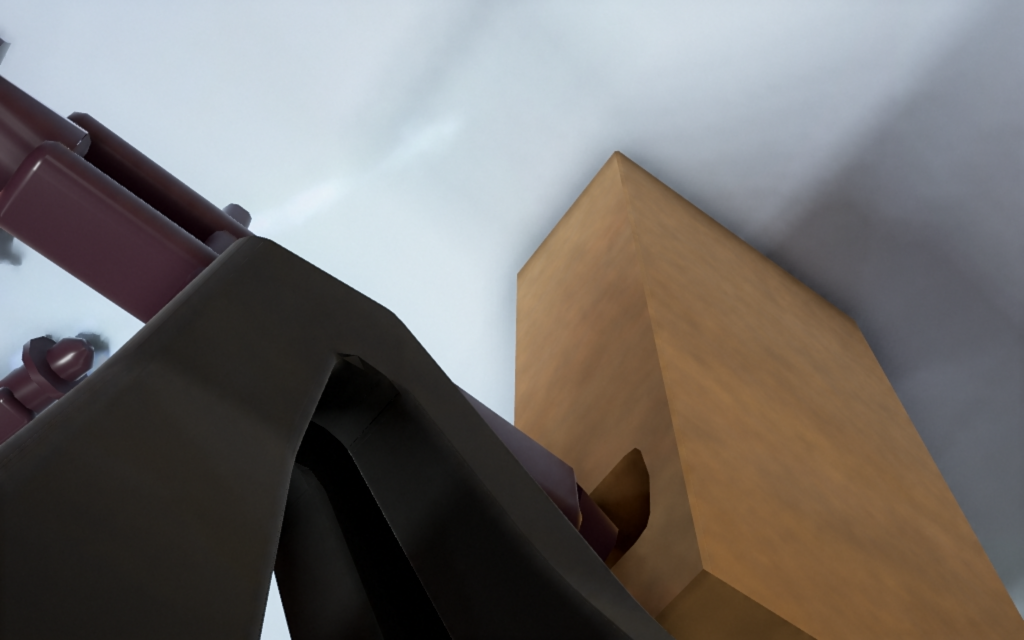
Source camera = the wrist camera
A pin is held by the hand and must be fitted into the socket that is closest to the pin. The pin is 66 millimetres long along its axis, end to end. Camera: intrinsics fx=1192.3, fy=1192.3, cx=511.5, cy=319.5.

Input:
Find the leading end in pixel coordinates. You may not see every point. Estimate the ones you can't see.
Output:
(595, 550)
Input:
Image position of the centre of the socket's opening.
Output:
(610, 517)
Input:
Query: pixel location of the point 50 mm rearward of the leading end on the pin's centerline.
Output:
(68, 184)
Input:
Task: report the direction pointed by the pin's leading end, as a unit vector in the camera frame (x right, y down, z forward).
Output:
[0.76, 0.57, 0.32]
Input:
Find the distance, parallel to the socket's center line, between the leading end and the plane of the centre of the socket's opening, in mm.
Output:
0.4 mm
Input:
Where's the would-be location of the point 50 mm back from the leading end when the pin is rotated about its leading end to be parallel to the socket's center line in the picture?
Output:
(49, 217)
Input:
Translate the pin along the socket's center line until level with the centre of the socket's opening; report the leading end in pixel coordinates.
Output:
(598, 552)
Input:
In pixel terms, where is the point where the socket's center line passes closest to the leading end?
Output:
(607, 515)
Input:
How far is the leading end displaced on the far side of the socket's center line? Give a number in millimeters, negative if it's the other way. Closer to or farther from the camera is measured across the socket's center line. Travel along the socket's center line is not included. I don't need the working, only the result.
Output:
-1.6
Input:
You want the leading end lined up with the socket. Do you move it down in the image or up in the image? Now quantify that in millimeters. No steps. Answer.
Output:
up, 3.0 mm
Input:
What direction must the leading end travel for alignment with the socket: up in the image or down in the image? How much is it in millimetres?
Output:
up, 3.0 mm
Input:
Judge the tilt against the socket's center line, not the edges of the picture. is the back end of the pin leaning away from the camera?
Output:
no
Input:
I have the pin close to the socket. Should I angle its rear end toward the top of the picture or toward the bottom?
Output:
Bottom
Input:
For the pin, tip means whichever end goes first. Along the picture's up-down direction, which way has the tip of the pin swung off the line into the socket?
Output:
Downward
